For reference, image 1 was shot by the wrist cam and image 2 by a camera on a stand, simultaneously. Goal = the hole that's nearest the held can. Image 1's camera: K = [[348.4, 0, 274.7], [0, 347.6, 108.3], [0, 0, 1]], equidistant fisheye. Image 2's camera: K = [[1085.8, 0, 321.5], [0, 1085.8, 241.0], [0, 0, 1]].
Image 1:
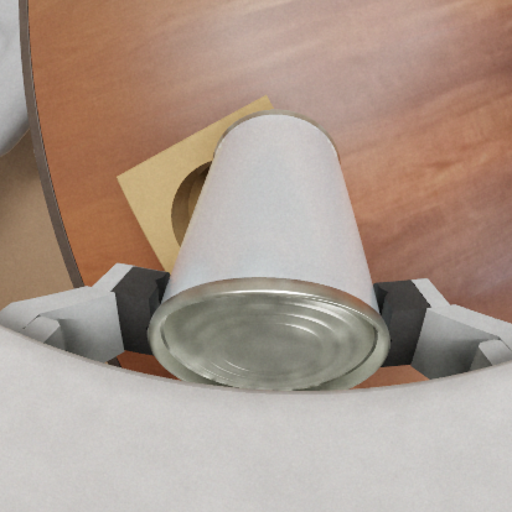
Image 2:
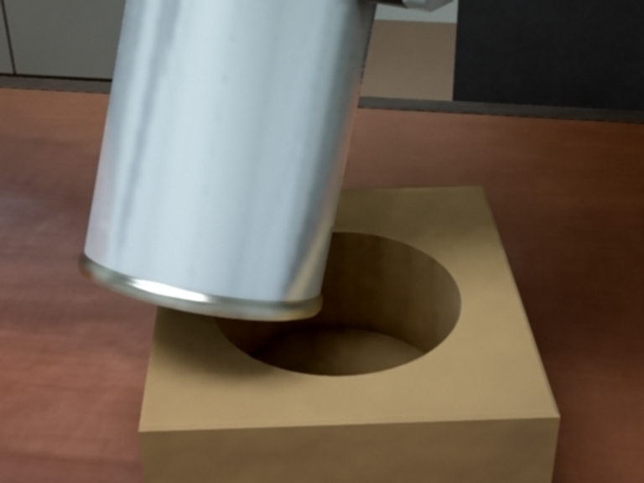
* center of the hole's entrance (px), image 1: (231, 220)
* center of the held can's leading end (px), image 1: (276, 168)
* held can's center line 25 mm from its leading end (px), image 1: (274, 203)
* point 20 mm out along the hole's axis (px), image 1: (224, 229)
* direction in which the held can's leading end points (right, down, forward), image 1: [0.02, -0.34, 0.94]
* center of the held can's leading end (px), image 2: (200, 287)
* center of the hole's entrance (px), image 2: (336, 297)
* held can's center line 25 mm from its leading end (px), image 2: (221, 175)
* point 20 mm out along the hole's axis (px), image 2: (336, 224)
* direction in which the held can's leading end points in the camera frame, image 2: [-0.19, 0.97, 0.13]
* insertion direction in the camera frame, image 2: [0.01, 0.85, 0.53]
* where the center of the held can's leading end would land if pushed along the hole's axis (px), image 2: (204, 332)
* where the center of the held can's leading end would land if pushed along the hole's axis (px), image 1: (276, 167)
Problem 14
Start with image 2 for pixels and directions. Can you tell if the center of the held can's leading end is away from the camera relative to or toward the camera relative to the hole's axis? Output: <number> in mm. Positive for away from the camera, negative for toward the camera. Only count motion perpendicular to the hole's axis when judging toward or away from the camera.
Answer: -11.3
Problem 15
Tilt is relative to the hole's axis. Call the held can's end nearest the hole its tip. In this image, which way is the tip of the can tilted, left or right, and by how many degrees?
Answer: Left, 13 degrees
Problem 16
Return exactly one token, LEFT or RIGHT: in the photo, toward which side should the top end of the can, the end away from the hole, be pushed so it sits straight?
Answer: LEFT
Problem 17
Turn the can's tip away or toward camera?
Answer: away
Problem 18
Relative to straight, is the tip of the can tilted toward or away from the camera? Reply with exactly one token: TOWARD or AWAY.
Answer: TOWARD
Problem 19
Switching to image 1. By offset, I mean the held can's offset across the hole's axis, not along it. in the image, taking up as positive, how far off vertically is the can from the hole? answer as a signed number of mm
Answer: +25.1 mm
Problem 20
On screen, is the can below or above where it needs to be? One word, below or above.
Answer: above
